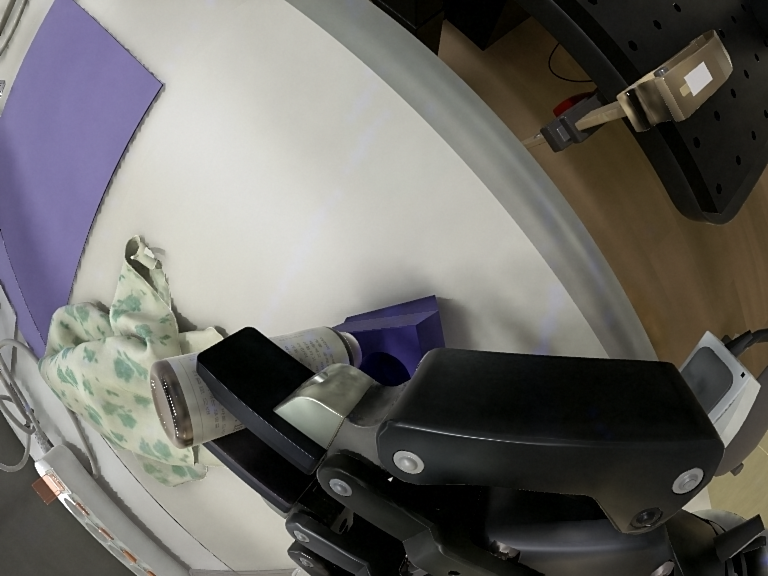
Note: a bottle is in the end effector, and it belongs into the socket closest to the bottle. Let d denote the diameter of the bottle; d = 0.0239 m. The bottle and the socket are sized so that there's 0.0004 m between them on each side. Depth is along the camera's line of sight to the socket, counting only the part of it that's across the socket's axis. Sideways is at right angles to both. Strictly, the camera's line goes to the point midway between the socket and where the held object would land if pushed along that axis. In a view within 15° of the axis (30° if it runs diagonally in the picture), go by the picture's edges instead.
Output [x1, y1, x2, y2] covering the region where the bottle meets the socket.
[60, 150, 450, 540]
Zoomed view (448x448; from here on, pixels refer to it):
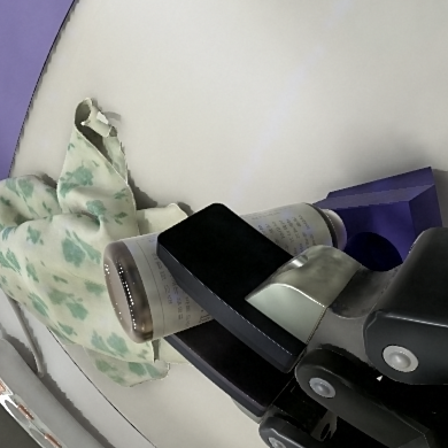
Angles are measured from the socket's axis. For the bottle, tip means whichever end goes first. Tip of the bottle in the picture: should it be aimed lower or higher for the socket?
higher
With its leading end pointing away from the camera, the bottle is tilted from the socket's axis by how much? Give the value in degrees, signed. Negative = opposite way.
-6
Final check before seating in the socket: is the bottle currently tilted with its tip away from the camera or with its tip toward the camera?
It is tilted with its tip 6° toward the camera.
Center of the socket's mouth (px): [371, 265]
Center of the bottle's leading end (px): [328, 232]
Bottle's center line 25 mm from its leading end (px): [268, 251]
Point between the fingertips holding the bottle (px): [181, 266]
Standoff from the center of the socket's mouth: 11.0 mm
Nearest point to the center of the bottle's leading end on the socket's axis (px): [356, 277]
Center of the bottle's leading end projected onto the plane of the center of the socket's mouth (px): [345, 223]
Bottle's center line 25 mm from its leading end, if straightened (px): [278, 259]
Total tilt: 10°
